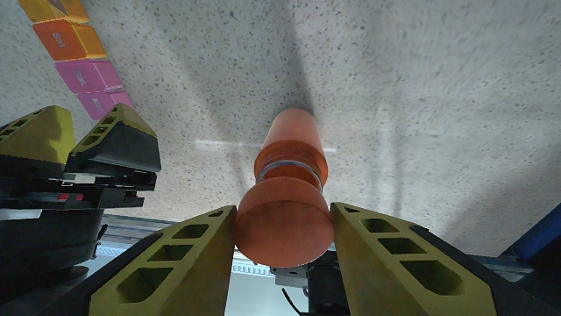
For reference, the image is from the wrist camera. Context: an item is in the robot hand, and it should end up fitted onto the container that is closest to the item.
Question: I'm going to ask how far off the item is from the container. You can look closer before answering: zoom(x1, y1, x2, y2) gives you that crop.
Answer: zoom(230, 110, 360, 240)
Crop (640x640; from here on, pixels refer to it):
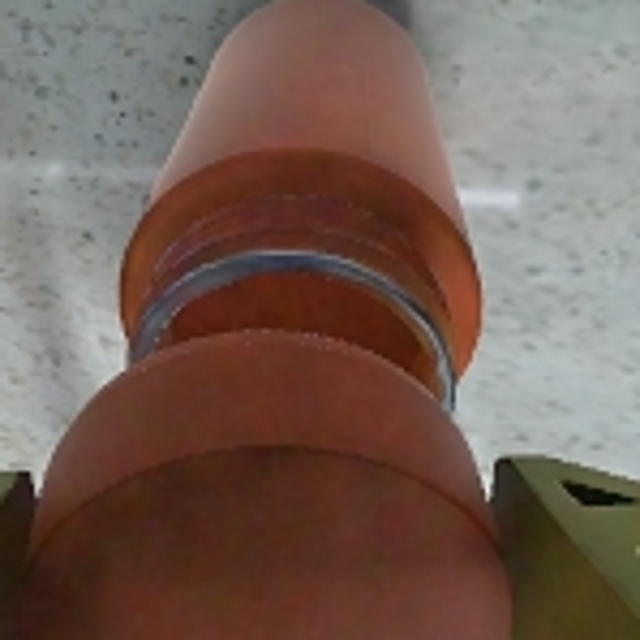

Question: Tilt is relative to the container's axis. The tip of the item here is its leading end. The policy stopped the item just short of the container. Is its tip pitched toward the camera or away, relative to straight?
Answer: Its tip is pitched away from the camera.

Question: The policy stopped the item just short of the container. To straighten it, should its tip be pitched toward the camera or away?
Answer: Its tip should be pitched toward the camera.

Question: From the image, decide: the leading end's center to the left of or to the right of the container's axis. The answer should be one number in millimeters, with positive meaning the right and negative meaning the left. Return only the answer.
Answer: -2.0

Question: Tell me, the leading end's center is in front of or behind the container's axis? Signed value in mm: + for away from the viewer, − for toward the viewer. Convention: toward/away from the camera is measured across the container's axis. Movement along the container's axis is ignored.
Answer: 8.5

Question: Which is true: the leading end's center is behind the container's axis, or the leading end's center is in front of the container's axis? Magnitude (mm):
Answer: 8.5 mm behind

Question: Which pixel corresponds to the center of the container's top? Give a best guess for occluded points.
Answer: [288, 398]

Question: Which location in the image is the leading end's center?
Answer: [260, 501]

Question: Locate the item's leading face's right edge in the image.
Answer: [463, 509]

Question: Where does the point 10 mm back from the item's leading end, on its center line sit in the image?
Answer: [263, 570]

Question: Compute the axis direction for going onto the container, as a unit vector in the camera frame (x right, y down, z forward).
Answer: [0.11, -0.49, 0.86]

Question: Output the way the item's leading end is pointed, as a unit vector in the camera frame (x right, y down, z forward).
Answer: [-0.02, -0.47, 0.88]

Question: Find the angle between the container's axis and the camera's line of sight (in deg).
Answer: 41

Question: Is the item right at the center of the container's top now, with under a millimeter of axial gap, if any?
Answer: no

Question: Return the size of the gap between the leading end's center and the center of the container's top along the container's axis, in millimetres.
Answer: 9.2

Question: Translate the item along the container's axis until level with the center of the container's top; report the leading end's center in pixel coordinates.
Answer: [267, 446]

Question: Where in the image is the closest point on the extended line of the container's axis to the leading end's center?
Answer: [283, 451]

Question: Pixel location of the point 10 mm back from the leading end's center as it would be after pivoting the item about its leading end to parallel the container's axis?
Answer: [252, 571]
